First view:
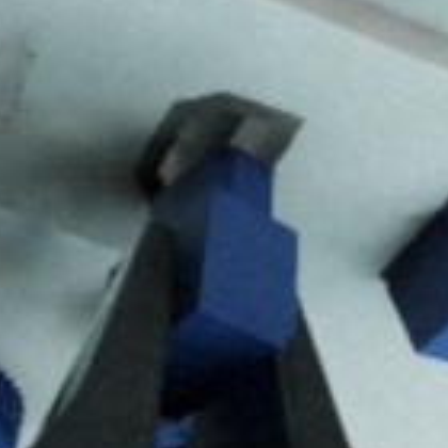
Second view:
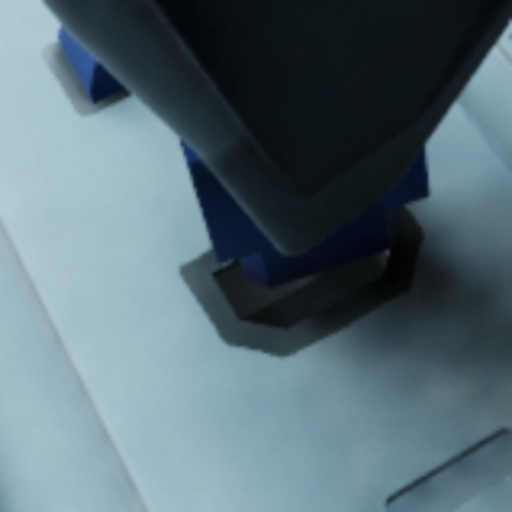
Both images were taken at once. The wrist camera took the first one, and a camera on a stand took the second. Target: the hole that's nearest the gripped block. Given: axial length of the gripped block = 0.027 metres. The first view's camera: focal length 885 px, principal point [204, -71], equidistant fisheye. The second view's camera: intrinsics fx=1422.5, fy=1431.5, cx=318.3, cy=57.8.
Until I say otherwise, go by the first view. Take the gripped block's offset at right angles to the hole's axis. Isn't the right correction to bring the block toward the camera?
Yes
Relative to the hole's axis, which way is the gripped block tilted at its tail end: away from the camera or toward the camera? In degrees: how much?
toward, 1°
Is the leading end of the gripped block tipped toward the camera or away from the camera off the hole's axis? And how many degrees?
away, 1°
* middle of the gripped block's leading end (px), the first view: [207, 188]
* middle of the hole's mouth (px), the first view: [208, 160]
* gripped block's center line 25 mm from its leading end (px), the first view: [187, 357]
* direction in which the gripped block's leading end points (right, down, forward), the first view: [0.09, -0.50, 0.86]
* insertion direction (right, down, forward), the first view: [0.09, -0.51, 0.85]
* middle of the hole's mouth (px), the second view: [311, 266]
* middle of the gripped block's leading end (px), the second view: [318, 237]
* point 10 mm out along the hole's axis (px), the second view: [300, 213]
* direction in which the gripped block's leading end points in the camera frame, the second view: [0.11, 0.62, 0.78]
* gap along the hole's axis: 3 mm
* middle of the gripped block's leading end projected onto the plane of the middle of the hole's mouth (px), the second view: [321, 252]
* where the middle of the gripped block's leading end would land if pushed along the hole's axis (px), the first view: [209, 171]
